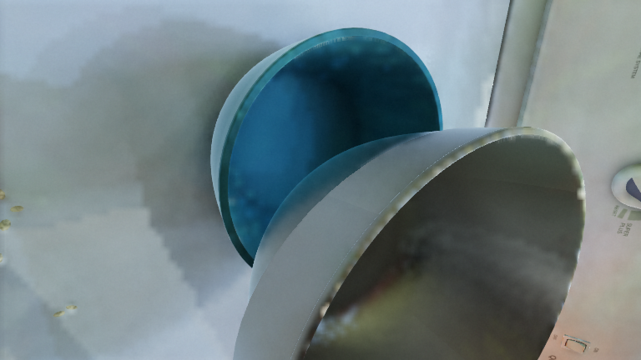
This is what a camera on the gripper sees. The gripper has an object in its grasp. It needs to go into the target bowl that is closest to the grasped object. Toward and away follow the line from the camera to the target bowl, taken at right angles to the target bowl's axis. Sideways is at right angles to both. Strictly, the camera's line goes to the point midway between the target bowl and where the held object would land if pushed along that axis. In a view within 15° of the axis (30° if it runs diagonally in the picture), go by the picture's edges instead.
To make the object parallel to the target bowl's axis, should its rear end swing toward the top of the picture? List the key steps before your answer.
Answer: Leading end at (342, 243)
50 mm back along its center line: (440, 318)
If it were straight, that would be at (439, 325)
The difference has a component of 6.5 px toward the top of the picture
At about 3.39 px/mm, that's 6.5 / 3.39 = 1.9 mm
Its rear end leans asin(1.9 / 50) = 2° that way, so its leading end points toward the bottom of the picture
Final answer: no

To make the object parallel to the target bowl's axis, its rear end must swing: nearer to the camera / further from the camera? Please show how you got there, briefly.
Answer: If it were straight, the object would be seen about 48° from end-on
It's seen about 46° from end-on
Its rear end leans 48 - 46 = 2° nearer to the camera, so its leading end points further from the camera
Final answer: further

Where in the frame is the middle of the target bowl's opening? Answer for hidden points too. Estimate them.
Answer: (352, 172)

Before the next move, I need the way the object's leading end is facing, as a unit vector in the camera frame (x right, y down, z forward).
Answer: [-0.52, -0.28, 0.80]

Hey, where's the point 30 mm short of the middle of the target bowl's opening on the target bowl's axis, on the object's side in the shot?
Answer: (400, 198)

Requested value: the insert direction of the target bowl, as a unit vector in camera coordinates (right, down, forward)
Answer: [-0.53, -0.33, 0.78]

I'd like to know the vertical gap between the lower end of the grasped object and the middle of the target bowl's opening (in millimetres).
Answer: 14.6

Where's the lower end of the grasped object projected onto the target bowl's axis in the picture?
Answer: (373, 184)

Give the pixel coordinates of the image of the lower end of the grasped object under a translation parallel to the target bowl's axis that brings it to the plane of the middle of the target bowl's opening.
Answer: (323, 228)
